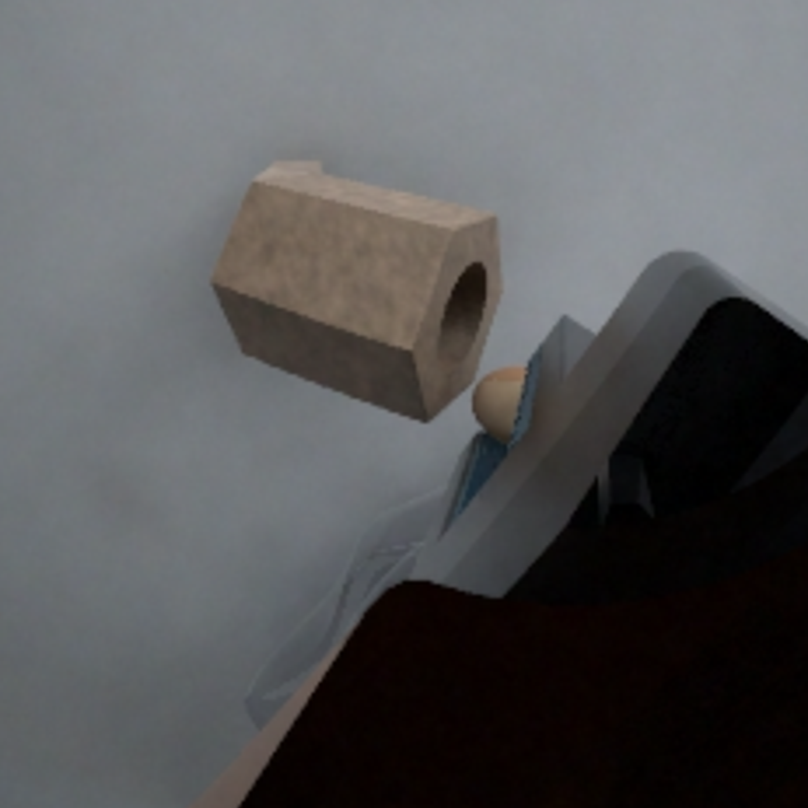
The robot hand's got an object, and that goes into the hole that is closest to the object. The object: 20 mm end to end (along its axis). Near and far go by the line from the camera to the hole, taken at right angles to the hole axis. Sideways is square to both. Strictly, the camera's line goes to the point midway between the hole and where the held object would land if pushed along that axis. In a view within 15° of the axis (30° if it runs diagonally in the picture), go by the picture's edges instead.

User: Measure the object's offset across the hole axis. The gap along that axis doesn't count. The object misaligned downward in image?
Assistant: Yes

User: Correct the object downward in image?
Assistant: No

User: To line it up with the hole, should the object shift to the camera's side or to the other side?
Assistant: the camera's side
